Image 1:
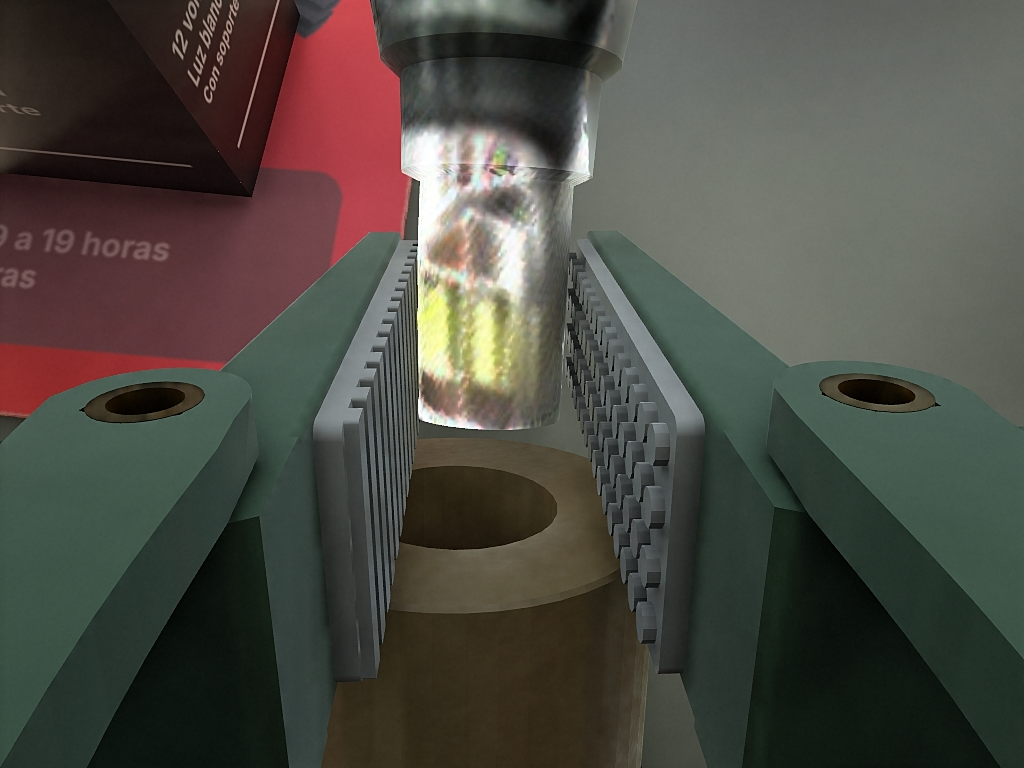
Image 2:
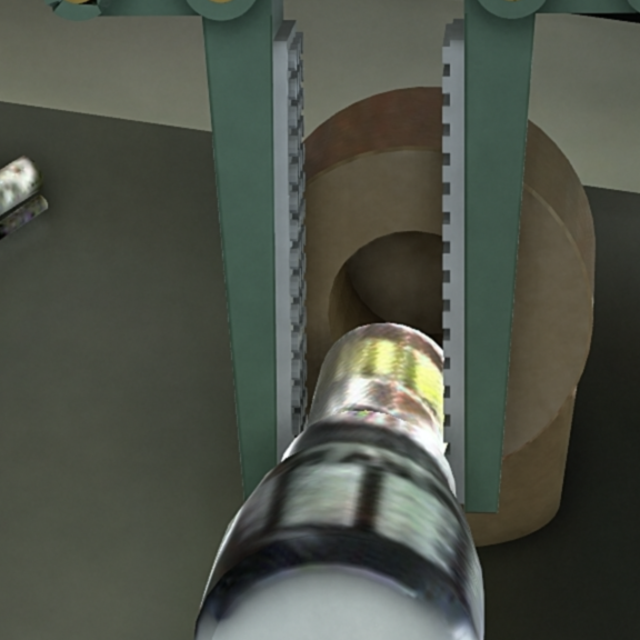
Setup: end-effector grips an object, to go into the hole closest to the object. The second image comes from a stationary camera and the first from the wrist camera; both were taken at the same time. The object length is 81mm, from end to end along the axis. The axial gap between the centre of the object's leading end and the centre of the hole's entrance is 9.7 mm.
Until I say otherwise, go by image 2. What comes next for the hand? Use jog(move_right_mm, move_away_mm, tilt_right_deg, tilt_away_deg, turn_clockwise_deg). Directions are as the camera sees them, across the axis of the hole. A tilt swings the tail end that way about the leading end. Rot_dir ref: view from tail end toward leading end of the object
jog(2.3, -8.1, 0, -8, 0)
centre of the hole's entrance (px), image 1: x=457, y=502
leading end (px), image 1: x=486, y=416
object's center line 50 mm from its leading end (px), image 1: x=500, y=39
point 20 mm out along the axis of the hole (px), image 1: x=458, y=356
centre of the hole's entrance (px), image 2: x=415, y=316
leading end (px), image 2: x=387, y=384
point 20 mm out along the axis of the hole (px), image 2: x=407, y=359
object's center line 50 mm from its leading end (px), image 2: x=355, y=552
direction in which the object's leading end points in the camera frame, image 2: [0.15, -0.45, 0.88]
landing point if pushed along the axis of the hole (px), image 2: x=391, y=363
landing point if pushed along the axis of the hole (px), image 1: x=485, y=481
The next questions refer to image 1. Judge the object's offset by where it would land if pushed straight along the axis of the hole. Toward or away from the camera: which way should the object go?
Toward the camera
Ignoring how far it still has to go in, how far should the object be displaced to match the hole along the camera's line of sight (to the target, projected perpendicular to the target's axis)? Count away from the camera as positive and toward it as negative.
-7.5 mm
